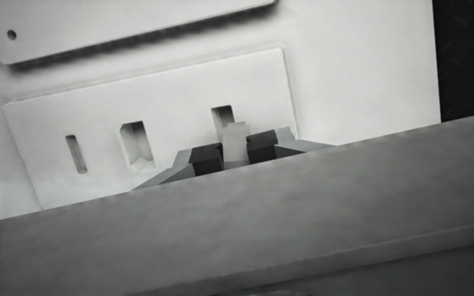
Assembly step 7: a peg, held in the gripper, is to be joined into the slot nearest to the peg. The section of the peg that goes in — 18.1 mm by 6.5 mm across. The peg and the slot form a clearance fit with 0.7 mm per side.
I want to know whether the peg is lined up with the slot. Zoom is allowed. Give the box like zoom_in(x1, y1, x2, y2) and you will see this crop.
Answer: zoom_in(180, 70, 290, 180)
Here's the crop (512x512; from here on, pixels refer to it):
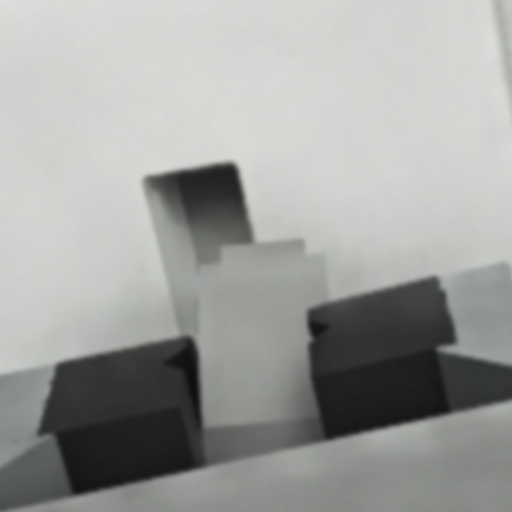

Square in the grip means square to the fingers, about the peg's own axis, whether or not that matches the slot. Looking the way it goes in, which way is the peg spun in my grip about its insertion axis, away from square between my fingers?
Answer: Clockwise

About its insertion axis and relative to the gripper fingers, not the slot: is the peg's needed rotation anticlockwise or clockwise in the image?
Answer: anticlockwise

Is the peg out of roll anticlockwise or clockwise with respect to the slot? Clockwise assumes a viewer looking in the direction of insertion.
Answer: clockwise

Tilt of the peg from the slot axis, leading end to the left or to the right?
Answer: left

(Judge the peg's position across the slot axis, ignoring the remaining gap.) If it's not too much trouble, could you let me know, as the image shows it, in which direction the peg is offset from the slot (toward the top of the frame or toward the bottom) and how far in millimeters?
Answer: Toward the bottom of the frame, 3.4 mm

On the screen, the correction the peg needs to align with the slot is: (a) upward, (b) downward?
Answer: (a) upward

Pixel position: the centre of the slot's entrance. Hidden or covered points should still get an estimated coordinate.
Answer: [217, 293]

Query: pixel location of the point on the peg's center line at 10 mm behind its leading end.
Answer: [274, 399]

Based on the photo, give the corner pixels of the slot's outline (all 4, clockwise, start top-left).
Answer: [140, 178], [236, 161], [291, 406], [199, 419]

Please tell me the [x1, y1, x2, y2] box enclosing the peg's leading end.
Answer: [220, 238, 325, 461]

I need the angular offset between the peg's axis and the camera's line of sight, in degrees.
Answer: 20

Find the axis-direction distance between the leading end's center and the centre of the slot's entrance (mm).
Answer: 3.3

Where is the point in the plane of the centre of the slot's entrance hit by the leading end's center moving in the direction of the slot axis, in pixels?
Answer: [281, 338]
